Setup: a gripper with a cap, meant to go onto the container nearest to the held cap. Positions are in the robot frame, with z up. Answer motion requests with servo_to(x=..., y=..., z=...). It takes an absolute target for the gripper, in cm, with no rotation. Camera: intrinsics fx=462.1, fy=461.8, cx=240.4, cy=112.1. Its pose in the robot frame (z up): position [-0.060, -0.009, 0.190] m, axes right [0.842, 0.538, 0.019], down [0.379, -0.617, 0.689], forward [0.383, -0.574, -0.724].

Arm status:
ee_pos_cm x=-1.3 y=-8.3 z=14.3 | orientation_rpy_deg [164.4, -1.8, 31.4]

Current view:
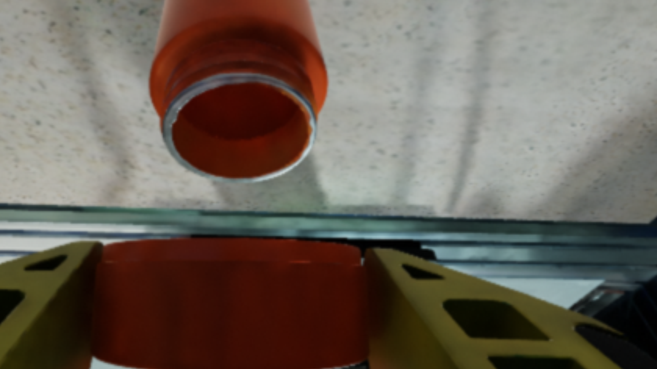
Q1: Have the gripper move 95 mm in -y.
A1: servo_to(x=-1.3, y=-17.8, z=14.3)
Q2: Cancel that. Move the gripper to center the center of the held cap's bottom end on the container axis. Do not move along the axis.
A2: servo_to(x=-0.8, y=-8.7, z=14.3)
